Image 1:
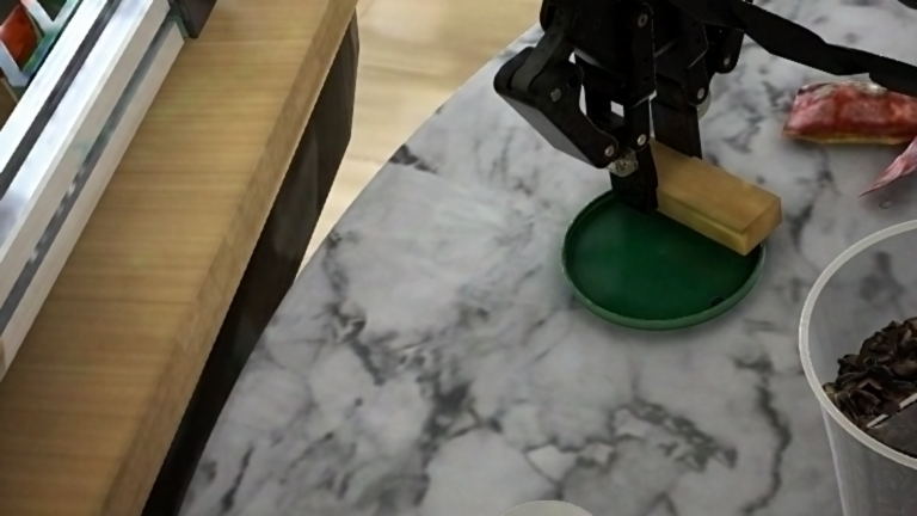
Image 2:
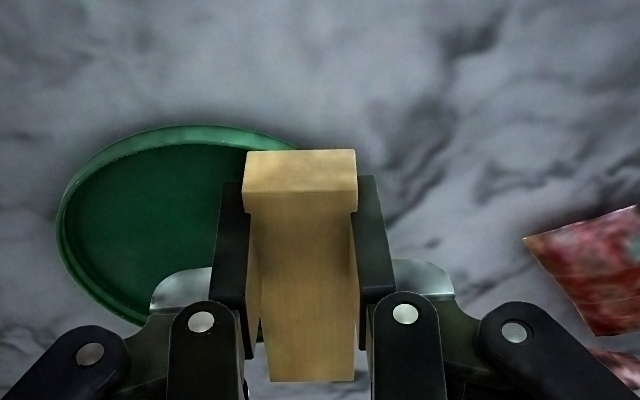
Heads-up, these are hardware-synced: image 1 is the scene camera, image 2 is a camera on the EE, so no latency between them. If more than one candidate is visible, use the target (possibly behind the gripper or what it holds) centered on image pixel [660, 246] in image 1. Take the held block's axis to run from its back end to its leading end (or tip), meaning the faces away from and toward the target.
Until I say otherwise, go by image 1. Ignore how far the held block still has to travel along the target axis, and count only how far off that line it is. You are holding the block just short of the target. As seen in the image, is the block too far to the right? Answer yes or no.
Yes
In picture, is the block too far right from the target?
Yes
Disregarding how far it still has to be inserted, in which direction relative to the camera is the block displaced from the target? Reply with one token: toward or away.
away
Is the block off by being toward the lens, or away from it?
Away from the lens, 20 mm.
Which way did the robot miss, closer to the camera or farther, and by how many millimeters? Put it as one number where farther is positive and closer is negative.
+20 mm
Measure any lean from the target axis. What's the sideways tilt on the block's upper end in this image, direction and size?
Left, 2°
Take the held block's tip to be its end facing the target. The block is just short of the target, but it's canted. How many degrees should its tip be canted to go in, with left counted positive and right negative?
+2°
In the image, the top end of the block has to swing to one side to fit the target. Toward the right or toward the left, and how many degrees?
Toward the right, 2°
